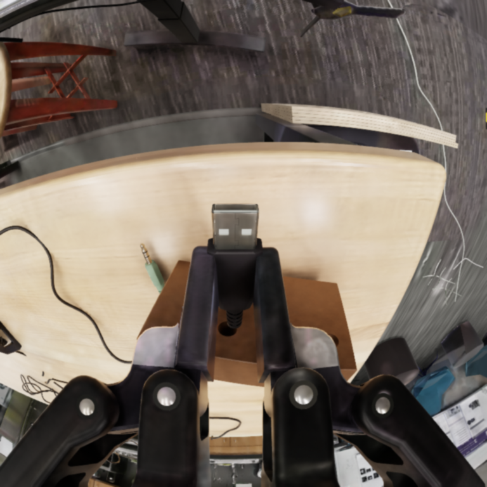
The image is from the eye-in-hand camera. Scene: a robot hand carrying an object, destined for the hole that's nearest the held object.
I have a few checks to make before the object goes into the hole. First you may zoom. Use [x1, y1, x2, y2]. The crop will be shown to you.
[160, 270, 280, 390]
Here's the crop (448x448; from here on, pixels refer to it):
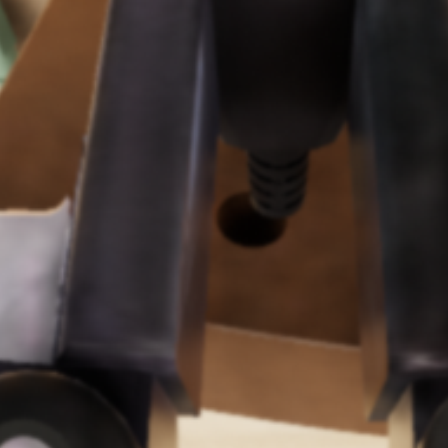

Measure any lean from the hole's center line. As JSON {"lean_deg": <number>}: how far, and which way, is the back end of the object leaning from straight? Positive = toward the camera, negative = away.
{"lean_deg": 9}

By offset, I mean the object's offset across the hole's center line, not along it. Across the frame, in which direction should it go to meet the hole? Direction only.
left

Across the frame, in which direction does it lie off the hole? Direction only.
right

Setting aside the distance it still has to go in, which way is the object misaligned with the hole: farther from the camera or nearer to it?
Nearer

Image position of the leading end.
(277, 196)

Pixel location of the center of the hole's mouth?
(251, 219)

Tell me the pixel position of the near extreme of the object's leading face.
(275, 220)

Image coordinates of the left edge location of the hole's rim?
(216, 215)

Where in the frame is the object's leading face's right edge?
(305, 198)

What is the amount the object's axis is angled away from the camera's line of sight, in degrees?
30 degrees

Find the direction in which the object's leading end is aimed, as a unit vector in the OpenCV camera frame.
[-0.03, 0.75, 0.66]

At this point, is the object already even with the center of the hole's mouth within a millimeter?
No

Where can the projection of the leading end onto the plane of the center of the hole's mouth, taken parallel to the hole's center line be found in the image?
(270, 257)
